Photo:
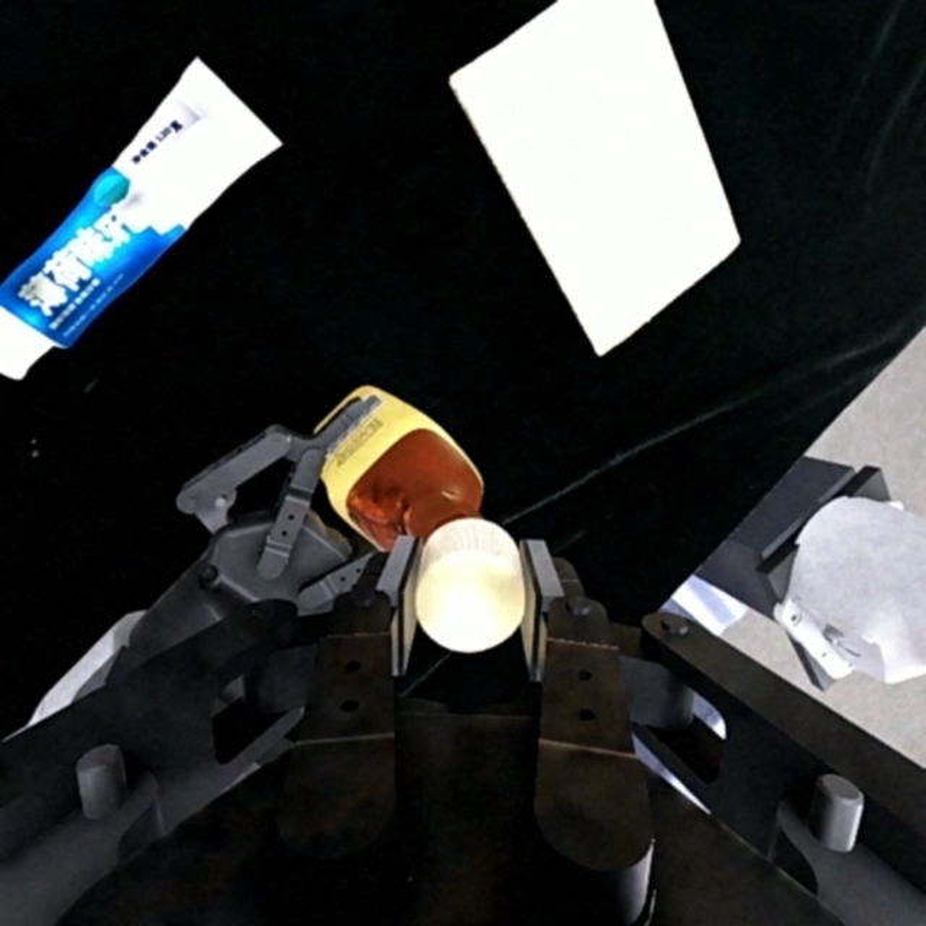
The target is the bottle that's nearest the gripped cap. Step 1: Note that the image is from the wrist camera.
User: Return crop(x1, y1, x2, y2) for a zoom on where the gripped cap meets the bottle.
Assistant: crop(390, 460, 590, 660)
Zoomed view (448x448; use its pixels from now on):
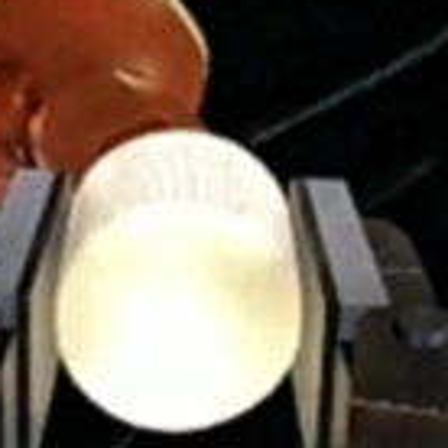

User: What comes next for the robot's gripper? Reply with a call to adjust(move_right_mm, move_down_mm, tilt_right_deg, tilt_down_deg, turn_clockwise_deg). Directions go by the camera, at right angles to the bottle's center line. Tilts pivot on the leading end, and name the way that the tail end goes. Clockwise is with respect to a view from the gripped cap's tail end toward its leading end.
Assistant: adjust(2.0, 0.2, 21, 1, 0)
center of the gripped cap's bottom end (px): (181, 234)
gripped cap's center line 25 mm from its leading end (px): (179, 322)
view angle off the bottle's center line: 29°
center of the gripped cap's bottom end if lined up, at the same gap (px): (194, 233)
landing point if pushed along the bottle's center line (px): (138, 184)
